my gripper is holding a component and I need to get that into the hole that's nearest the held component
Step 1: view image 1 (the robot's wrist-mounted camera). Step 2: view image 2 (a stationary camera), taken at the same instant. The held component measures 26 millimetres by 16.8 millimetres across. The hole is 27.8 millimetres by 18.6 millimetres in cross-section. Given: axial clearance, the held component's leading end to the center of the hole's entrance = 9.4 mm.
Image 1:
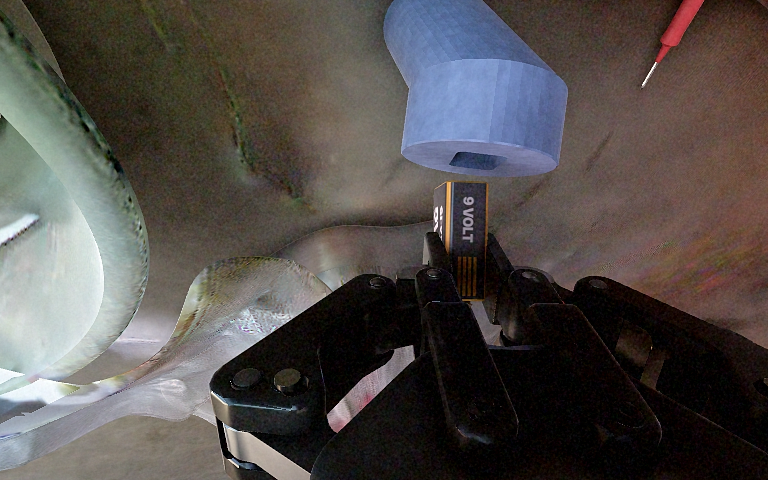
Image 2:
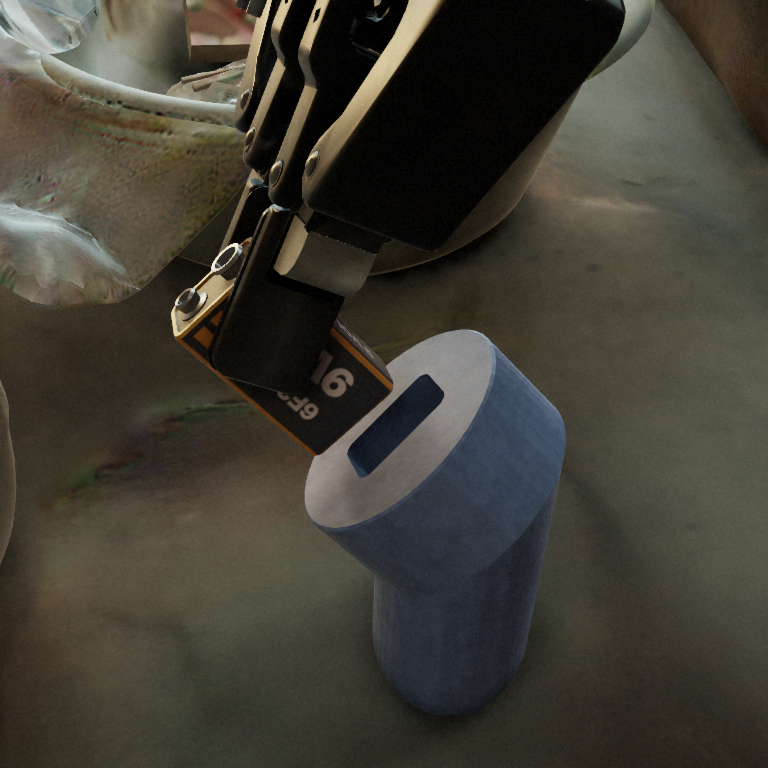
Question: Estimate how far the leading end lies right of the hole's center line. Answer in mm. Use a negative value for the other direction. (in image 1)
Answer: -5
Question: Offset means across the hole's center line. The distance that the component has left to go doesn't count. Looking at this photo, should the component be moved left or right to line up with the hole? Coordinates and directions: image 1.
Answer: It should be moved right.
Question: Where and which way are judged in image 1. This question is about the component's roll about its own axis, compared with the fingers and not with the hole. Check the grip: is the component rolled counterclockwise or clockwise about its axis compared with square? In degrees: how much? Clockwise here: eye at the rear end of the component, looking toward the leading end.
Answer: Clockwise, 5°
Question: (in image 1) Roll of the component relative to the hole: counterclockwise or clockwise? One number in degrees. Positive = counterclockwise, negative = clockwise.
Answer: -7
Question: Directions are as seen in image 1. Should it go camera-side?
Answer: Yes.
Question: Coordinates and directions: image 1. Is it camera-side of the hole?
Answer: No.
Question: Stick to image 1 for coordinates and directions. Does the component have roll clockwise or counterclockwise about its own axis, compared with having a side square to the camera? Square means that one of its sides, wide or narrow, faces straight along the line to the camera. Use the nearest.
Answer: Clockwise
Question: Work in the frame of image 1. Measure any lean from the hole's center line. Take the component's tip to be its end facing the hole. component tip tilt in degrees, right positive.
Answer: -6
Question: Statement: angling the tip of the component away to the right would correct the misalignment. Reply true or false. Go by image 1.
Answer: true
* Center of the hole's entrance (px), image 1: (476, 161)
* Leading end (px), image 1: (459, 185)
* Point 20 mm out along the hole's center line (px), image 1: (469, 212)
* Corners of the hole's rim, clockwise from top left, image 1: (457, 150), (509, 157), (491, 170), (448, 165)
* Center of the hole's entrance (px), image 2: (394, 424)
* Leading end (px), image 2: (348, 407)
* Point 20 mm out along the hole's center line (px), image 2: (336, 371)
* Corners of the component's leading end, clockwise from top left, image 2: (302, 425), (381, 356), (397, 388), (314, 461)
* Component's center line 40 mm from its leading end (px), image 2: (229, 300)
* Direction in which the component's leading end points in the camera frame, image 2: [0.63, 0.60, 0.50]
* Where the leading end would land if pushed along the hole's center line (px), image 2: (375, 432)
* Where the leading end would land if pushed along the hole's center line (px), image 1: (462, 162)
